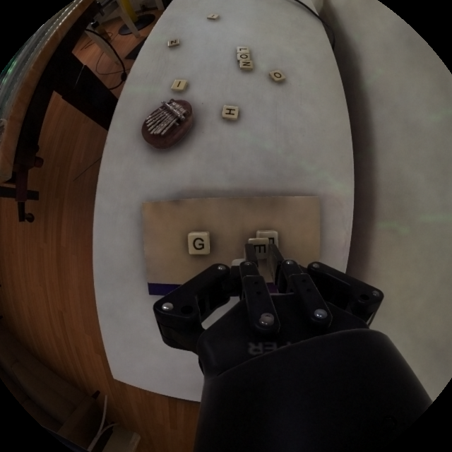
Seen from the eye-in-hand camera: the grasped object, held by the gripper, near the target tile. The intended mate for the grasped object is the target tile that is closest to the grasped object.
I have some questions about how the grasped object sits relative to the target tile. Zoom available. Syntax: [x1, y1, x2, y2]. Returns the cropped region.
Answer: [200, 200, 300, 300]
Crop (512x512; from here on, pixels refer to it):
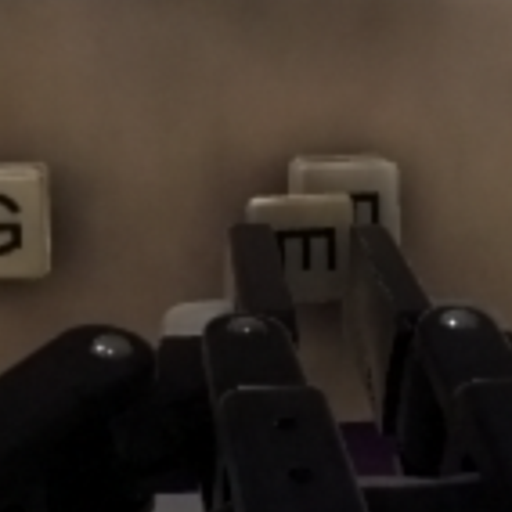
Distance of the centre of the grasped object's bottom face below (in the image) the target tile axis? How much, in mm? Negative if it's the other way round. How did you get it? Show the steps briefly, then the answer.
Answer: Leading end at (299, 246), target tile at (350, 214)
Gap along the axis ≈ 2.4 mm
Pushed straight on, it lands at (297, 245)
Its miss has a component of 30.0 px down in the image
Scale that way ≈ 5.27 px/mm
Offset = 30.0 / 5.27 = 5.7 mm
Final answer: +5.7
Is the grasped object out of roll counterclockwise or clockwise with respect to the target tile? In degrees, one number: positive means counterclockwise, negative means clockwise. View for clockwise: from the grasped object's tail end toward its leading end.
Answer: +1
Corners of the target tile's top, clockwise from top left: (298, 164), (399, 161), (400, 262), (300, 267)
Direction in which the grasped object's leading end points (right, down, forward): [0.03, -0.04, 1.00]
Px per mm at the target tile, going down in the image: 5.3
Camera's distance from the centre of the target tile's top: 18.2 cm
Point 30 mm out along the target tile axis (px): (388, 236)
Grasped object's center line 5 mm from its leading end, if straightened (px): (303, 251)
